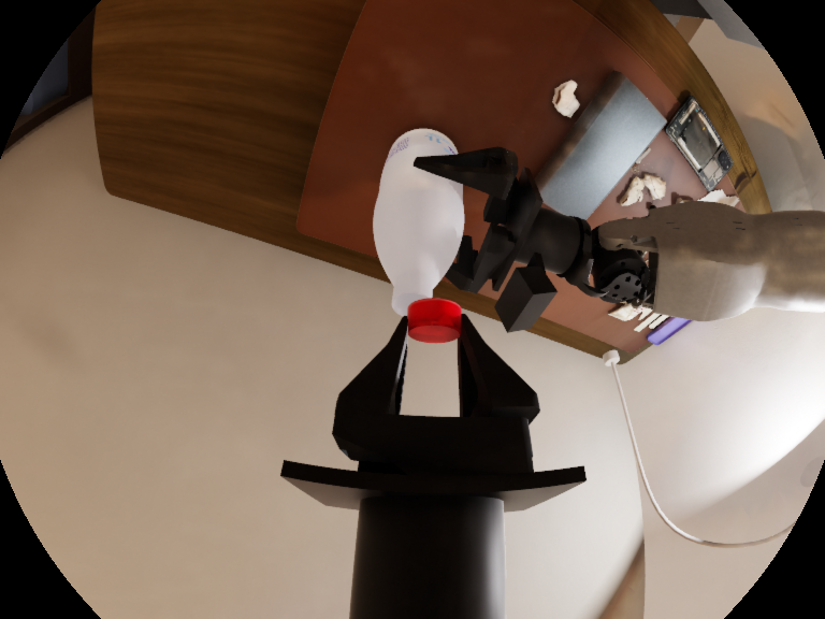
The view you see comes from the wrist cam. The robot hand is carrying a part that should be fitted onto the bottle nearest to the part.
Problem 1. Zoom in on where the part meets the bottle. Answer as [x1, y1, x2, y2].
[350, 190, 510, 350]
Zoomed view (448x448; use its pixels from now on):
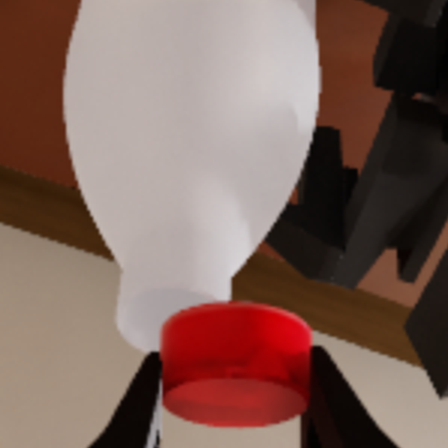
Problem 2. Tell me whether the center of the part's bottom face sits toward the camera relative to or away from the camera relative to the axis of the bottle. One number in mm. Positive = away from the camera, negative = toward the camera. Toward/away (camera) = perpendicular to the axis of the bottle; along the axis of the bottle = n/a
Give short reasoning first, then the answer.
Leading end at (236, 334), bottle at (172, 322)
Gap along the axis ≈ 7.1 mm
Pushed straight on, it lands at (236, 308)
Its miss has a component of 17.2 px toward the camera
Scale that way ≈ 3.07 px/mm
Offset = 17.2 / 3.07 = 5.6 mm
So: -5.6
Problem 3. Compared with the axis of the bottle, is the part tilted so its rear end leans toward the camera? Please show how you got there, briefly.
Leading end at (236, 334)
10 mm back along its center line: (234, 379)
If it were straight, that would be at (235, 373)
The difference has a component of 7.8 px away from the camera
At about 3.02 px/mm, that's 7.8 / 3.02 = 2.6 mm
Its rear end leans asin(2.6 / 10) = 15° that way, so its leading end points toward the camera
So: No
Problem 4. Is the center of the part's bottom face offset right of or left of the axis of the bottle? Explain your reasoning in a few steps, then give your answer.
Leading end at (236, 334), bottle at (172, 322)
Gap along the axis ≈ 7.1 mm
Pushed straight on, it lands at (236, 308)
Its miss has a component of 63.4 px right
Scale that way ≈ 4.69 px/mm
Offset = 63.4 / 4.69 = 13.5 mm
So: Right
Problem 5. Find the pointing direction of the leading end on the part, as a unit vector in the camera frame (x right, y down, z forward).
[0.05, -0.91, 0.42]
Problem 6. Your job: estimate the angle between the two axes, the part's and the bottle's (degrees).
15°
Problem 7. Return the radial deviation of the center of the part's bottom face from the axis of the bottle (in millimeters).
14.6 mm
